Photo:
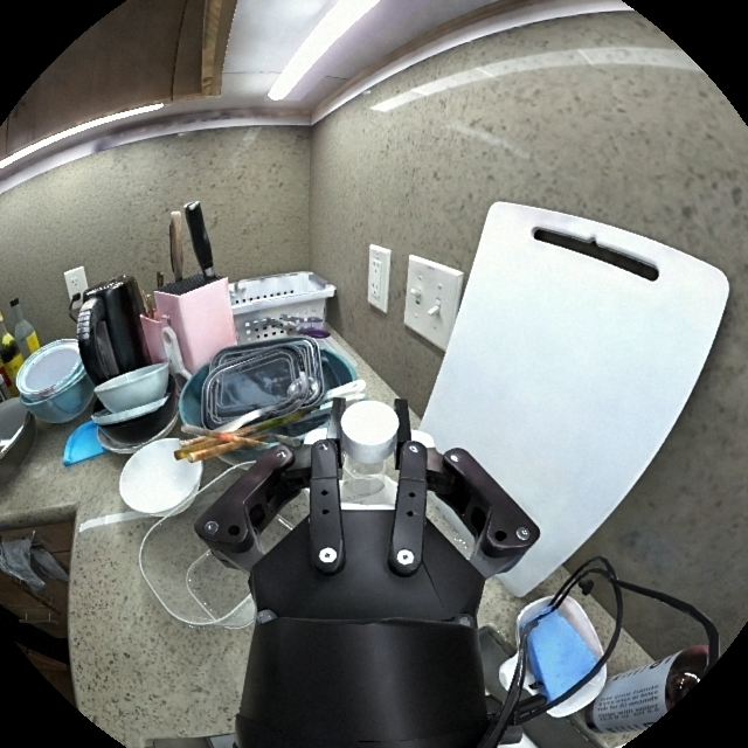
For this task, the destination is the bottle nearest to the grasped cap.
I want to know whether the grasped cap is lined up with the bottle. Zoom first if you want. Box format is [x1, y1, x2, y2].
[300, 360, 420, 480]
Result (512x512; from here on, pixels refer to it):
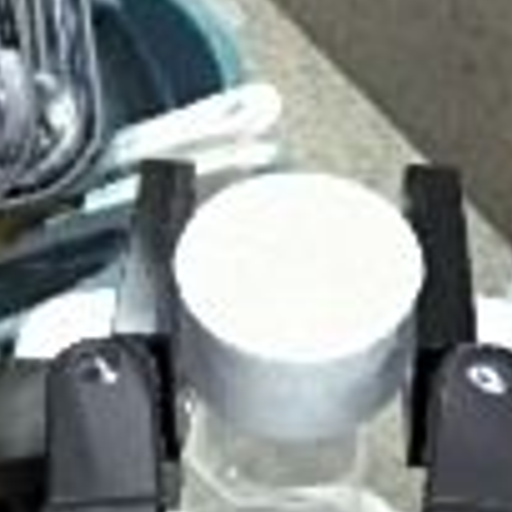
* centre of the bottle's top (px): (277, 439)
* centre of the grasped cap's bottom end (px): (296, 341)
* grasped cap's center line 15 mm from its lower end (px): (298, 270)
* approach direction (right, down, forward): [-0.04, 0.85, 0.53]
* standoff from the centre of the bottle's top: 10.9 mm
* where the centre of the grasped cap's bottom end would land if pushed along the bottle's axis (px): (293, 397)
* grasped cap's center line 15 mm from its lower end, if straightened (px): (300, 255)
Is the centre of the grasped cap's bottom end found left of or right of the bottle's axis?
right
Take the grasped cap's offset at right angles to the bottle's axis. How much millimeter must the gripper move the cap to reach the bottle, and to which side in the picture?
1.9 mm to the left
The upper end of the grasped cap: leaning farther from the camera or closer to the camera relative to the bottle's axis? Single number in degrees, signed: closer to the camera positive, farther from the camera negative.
10
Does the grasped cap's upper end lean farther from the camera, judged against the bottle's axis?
no
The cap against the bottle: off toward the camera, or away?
away
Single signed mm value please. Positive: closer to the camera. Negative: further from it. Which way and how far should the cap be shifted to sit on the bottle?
7.6
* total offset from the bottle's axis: 7.8 mm
